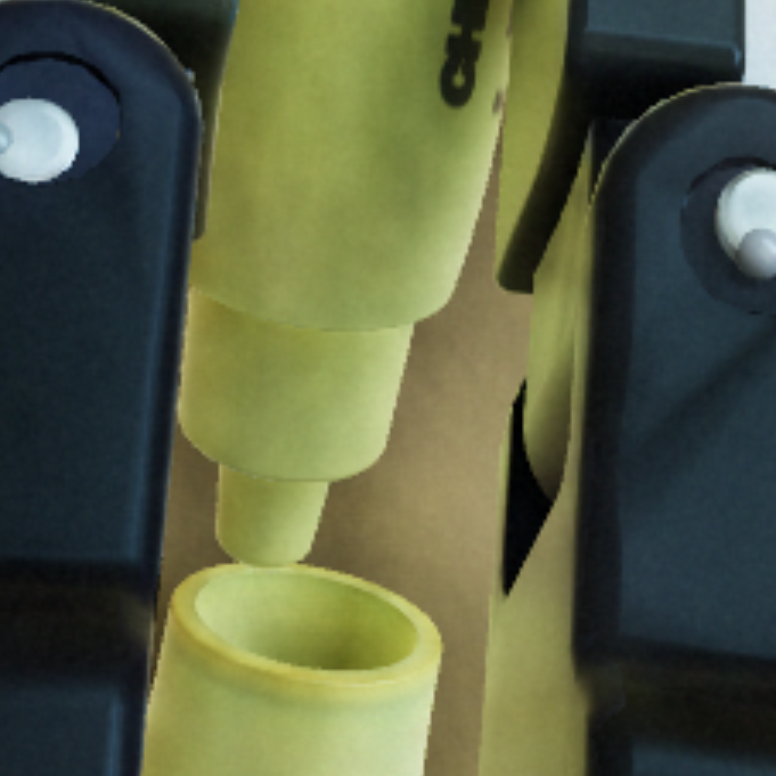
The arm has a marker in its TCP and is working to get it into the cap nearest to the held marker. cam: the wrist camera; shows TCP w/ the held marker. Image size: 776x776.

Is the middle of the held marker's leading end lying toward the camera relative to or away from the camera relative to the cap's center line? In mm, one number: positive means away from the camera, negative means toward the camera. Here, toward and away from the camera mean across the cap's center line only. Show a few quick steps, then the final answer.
Leading end at x=257, y=572, cap at x=307, y=619
Gap along the axis ≈ 2.8 mm
Pushed straight in, it lands at x=249, y=619
Its miss has a component of 10.3 px toward the camera
Scale that way ≈ 7.48 px/mm
Offset = 10.3 / 7.48 = 1.4 mm
Answer: -1.4
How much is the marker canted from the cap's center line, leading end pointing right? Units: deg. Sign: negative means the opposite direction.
1
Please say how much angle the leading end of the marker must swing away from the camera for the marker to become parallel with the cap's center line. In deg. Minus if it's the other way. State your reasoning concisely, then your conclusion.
If it were straight, the marker would be seen about 67° from end-on
It's seen about 58° from end-on
Its back end leans 67 - 58 = 9° toward the camera, so its leading end points away from the camera
Answer: -9
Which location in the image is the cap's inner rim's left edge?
x=197, y=598
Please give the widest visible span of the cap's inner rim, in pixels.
224 px
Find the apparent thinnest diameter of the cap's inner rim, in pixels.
92 px
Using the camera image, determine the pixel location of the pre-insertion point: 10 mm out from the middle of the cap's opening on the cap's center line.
x=339, y=452
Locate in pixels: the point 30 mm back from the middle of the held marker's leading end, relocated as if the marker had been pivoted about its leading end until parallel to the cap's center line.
x=355, y=50
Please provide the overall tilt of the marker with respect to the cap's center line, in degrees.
9°
